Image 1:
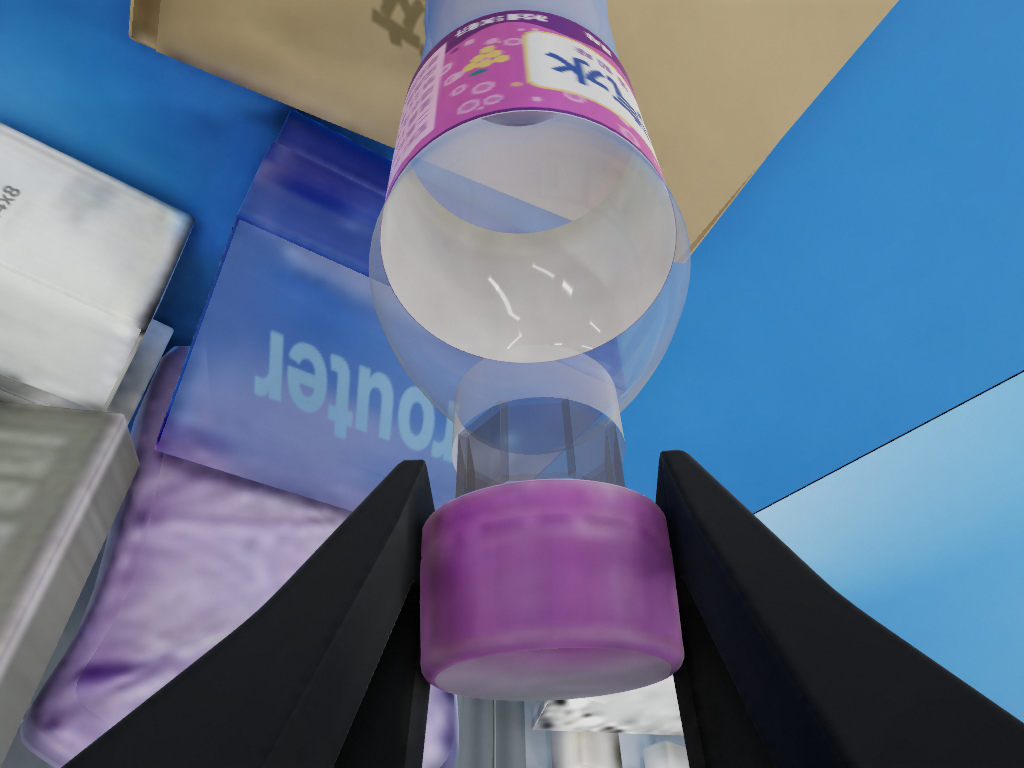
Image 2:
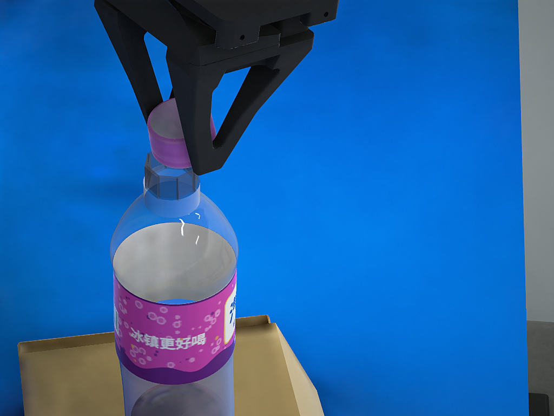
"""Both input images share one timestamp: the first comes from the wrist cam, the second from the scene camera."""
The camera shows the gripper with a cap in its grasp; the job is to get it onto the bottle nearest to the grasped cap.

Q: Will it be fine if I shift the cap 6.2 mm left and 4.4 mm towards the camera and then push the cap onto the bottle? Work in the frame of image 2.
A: Not yet. Swing the cap's back end 8° right and 6° away from the camera, pivoting on its leading end. Then make that move, and guide it straight on.
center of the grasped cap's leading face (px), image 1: (543, 532)
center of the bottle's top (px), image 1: (542, 523)
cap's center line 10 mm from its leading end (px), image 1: (548, 613)
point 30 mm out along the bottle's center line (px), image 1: (556, 761)
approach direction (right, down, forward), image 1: [-0.02, -0.72, 0.70]
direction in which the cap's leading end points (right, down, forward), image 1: [-0.04, -0.82, 0.57]
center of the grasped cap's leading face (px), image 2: (184, 144)
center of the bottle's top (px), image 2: (171, 161)
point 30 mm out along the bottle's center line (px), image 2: (169, 109)
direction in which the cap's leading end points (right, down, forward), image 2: [0.11, 0.67, 0.73]
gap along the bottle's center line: 6.2 mm
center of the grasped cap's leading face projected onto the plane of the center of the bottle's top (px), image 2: (184, 155)
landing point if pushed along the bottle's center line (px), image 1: (541, 491)
